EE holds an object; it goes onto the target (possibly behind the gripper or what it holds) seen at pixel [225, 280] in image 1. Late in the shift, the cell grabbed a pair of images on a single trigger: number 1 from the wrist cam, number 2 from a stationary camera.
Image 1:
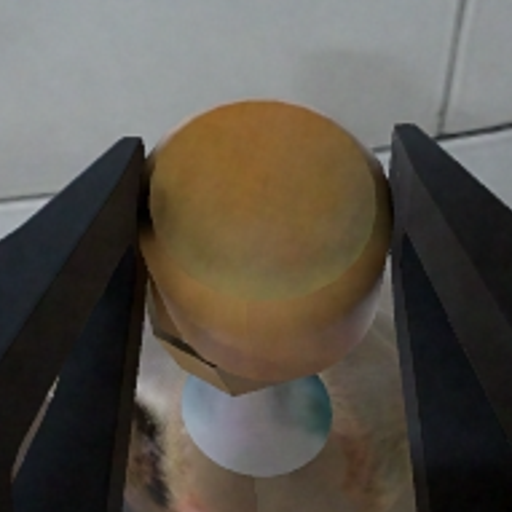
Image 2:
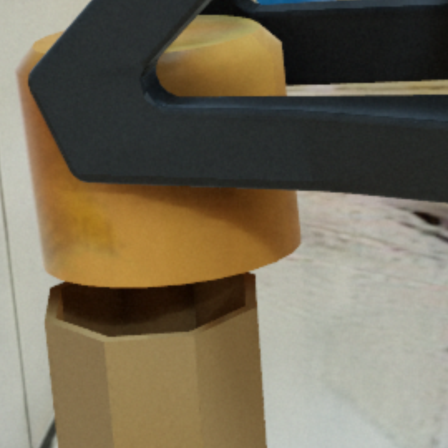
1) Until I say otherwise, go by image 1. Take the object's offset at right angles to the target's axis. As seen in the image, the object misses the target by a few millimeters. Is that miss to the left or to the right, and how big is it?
To the right, 6.9 mm
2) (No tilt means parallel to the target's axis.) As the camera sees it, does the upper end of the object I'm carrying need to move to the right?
No
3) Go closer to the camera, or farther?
Farther.
